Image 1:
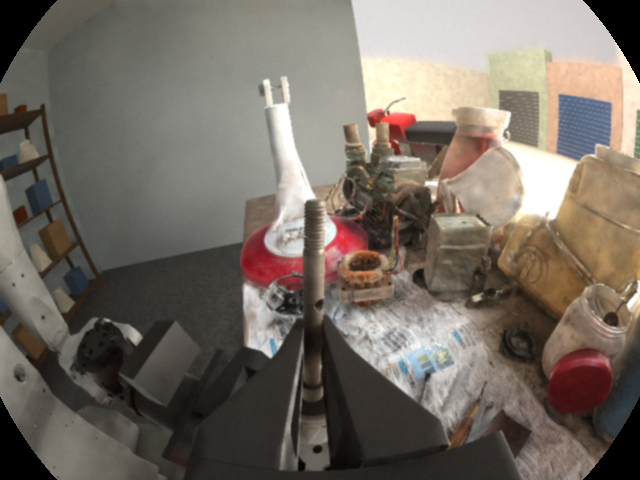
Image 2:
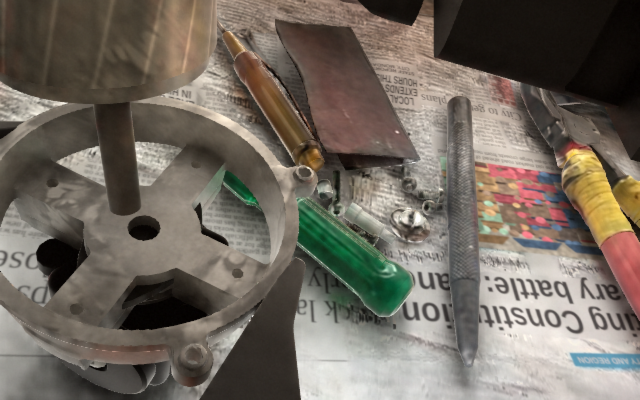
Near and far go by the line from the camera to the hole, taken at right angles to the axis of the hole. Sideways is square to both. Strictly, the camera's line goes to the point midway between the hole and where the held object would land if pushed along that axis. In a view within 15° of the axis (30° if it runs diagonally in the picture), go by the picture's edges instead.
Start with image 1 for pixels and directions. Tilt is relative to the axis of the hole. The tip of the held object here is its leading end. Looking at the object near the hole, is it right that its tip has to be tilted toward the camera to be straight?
No
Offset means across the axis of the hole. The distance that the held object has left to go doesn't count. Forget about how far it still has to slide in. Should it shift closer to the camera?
Yes
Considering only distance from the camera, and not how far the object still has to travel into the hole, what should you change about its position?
Move it closer to the camera
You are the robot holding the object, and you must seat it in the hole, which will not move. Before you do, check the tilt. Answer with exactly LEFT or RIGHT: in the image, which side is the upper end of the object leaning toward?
RIGHT
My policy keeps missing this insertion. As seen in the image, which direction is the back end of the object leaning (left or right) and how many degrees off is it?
Right, 13 degrees
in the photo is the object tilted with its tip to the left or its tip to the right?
left
